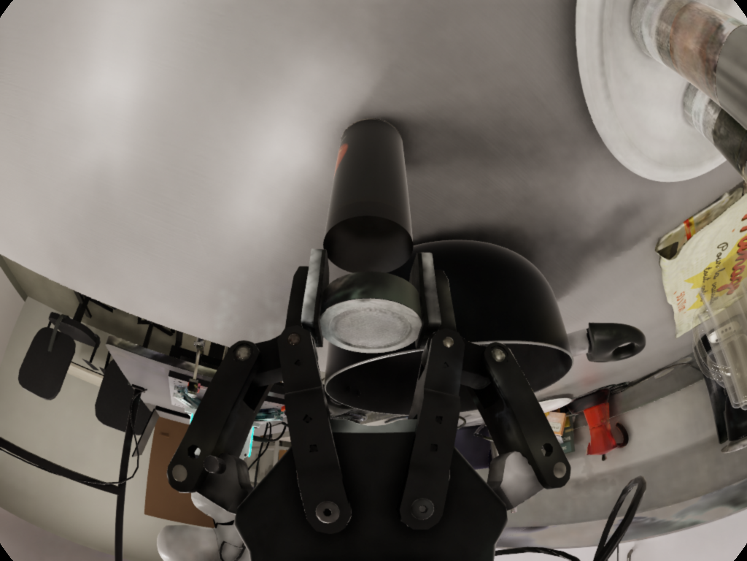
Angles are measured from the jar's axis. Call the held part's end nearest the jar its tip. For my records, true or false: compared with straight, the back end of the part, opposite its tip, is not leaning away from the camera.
True
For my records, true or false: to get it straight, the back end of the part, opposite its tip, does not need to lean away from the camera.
False
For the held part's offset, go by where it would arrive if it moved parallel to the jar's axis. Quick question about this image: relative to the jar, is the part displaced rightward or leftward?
It's displaced rightward.
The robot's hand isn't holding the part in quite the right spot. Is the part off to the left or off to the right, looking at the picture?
It's off to the right.
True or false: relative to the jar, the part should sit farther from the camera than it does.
False
